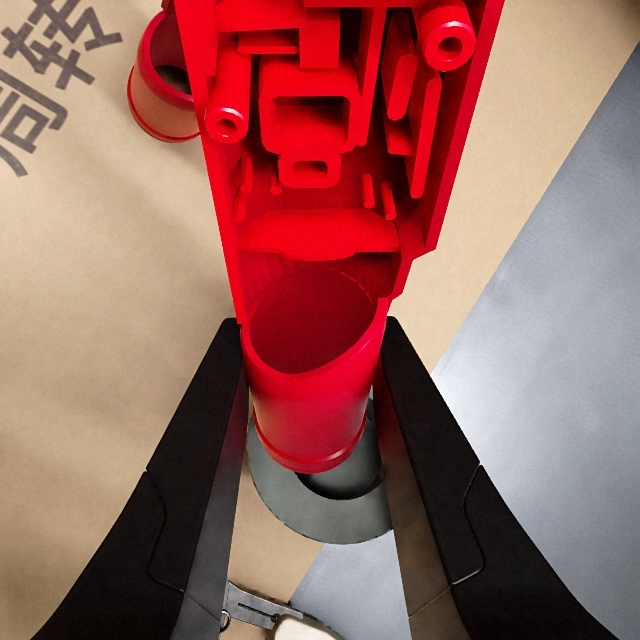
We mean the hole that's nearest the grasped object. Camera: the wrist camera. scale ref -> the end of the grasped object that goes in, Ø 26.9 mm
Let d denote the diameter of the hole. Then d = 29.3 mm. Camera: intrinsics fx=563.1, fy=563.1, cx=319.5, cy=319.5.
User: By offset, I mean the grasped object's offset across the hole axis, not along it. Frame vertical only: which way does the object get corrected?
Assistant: Toward the bottom
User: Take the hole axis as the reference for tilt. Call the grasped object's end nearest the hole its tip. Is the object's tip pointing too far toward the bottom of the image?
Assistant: Yes
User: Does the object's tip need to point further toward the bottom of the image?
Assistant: No
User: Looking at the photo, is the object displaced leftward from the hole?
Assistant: Yes
